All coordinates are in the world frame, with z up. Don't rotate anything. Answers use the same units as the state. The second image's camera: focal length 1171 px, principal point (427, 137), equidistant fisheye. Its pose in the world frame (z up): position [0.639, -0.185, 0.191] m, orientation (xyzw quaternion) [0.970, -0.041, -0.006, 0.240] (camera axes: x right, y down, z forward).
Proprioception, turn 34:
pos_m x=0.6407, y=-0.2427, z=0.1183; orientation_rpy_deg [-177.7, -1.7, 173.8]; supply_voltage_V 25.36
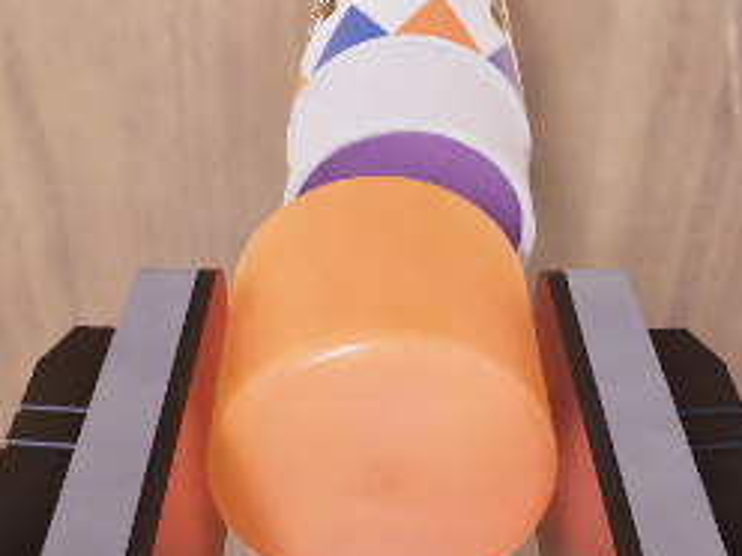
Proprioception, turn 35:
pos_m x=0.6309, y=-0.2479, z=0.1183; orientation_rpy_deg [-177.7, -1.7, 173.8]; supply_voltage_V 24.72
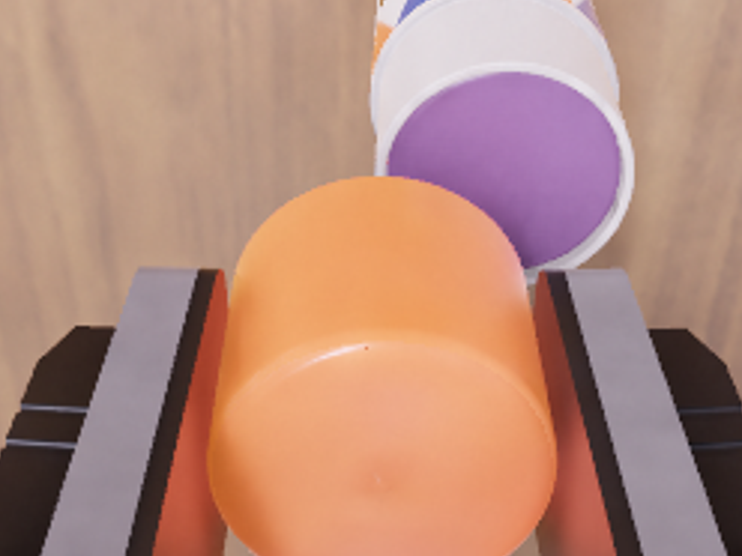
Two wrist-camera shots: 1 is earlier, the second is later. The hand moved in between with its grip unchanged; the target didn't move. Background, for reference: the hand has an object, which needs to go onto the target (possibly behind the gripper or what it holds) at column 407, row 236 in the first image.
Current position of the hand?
x=0.6309, y=-0.2479, z=0.1183

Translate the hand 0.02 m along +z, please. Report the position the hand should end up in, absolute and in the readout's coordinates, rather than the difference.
x=0.6309, y=-0.2479, z=0.1383
